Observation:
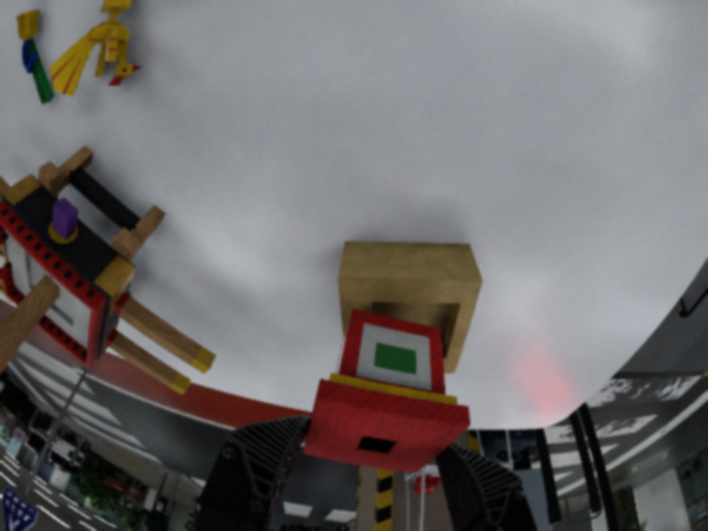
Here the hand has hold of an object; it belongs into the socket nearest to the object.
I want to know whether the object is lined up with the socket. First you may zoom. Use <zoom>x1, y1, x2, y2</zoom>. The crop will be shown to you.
<zoom>300, 270, 530, 500</zoom>
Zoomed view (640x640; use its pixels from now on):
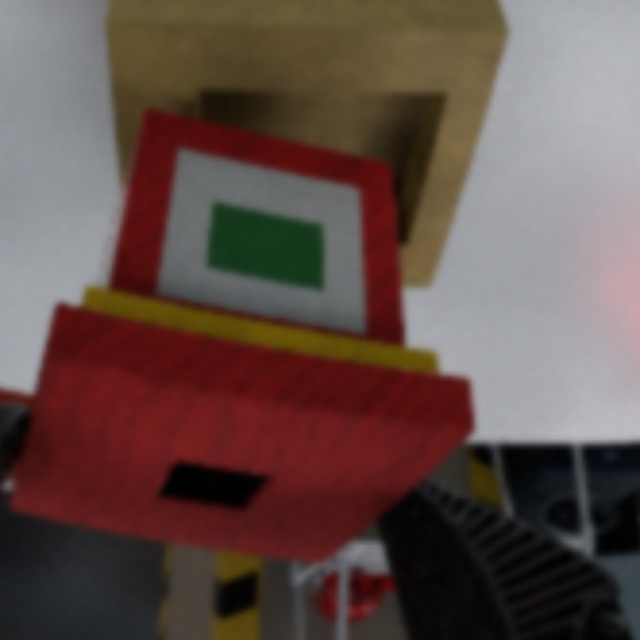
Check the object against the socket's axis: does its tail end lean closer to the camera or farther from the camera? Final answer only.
closer
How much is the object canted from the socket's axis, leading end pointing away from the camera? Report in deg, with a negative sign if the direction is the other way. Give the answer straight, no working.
2
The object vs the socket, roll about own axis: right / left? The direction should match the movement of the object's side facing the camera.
right
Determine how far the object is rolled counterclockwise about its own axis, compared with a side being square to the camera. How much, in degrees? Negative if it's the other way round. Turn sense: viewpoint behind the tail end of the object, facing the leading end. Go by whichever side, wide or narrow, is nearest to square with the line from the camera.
-13
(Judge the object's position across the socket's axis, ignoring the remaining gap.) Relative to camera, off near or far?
Near
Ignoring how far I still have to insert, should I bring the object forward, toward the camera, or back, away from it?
I should bring it back.
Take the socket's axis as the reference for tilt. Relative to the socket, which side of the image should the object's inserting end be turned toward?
Left
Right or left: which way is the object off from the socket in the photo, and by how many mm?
Left, 17.9 mm
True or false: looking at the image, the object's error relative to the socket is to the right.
False
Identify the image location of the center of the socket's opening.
(313, 176)
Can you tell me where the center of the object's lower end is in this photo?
(237, 215)
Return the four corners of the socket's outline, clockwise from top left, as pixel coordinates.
(196, 89), (447, 93), (407, 245), (196, 242)
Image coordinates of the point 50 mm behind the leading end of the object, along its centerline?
(220, 404)
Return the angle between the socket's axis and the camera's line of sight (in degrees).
49°
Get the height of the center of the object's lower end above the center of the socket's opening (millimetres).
13.4 mm
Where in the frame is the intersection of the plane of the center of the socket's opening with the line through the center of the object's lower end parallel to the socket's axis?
(238, 171)
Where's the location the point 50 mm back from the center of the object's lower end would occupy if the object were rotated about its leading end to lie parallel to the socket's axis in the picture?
(231, 410)
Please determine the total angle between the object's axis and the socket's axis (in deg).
3°
